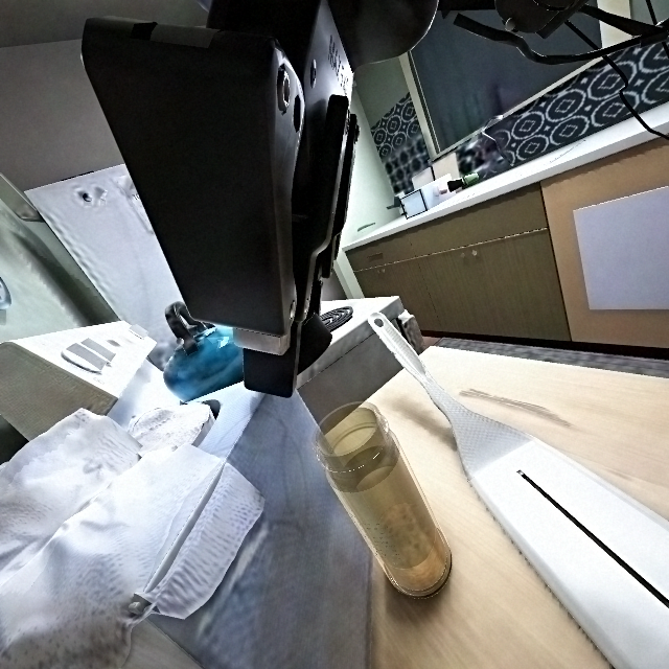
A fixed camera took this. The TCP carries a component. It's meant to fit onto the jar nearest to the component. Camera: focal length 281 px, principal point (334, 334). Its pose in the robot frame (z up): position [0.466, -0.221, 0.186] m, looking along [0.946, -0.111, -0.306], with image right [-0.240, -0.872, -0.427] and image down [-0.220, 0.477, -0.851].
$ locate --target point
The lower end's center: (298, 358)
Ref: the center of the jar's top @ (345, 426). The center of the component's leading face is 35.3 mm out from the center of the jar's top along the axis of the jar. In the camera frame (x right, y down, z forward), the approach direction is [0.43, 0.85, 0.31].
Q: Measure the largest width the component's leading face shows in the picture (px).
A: 84 px
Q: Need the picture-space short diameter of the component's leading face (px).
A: 23 px
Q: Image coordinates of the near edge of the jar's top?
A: (358, 448)
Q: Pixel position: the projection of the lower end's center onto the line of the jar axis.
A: (312, 366)
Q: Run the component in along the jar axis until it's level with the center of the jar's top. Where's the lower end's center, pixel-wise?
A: (329, 412)
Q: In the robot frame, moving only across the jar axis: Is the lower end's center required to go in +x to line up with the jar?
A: No
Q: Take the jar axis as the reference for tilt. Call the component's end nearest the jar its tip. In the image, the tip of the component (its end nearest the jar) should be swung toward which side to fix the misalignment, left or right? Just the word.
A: left
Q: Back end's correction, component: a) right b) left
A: a
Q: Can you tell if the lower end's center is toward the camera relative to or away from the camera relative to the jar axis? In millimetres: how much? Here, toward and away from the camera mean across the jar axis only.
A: Away, 18.4 mm
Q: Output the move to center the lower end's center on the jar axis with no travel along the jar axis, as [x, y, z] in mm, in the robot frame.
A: [-18.3, -4.2, 0.0]
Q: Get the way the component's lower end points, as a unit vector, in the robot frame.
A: [-0.04, -0.14, -0.99]
